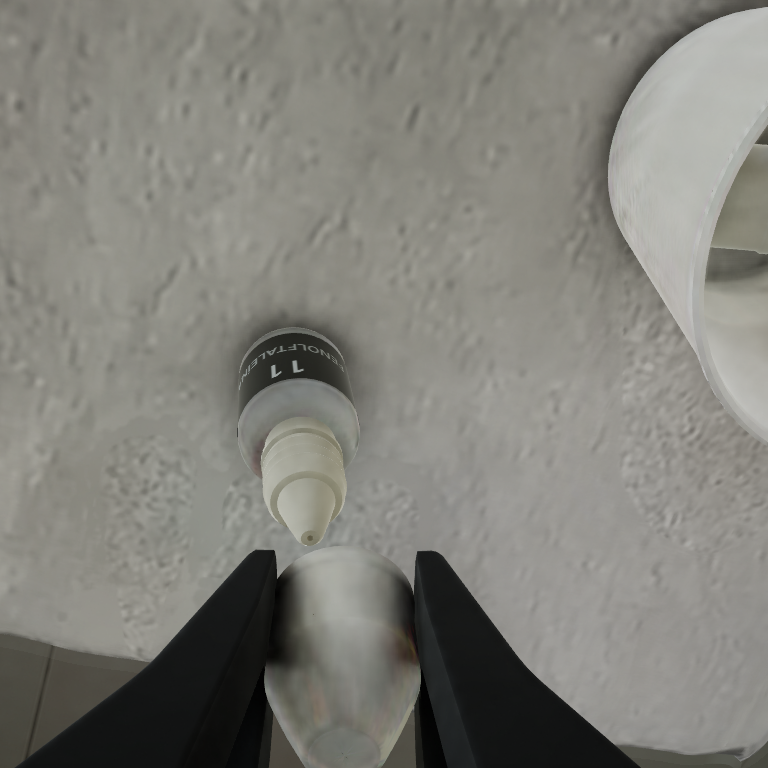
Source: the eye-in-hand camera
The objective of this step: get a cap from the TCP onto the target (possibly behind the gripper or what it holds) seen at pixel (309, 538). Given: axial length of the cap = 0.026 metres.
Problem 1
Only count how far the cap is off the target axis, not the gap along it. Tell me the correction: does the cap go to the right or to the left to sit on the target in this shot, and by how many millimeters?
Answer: To the left, 3.8 millimeters
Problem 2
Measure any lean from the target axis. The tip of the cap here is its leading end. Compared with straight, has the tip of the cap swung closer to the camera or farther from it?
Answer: farther
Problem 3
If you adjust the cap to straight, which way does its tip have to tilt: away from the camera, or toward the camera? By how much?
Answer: Toward the camera, 4.4 degrees
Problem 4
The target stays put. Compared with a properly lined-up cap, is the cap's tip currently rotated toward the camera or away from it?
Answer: The tip is rotated 4.4° away from the camera.
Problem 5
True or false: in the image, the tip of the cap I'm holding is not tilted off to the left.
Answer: True
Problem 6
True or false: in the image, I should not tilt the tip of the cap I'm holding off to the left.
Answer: False
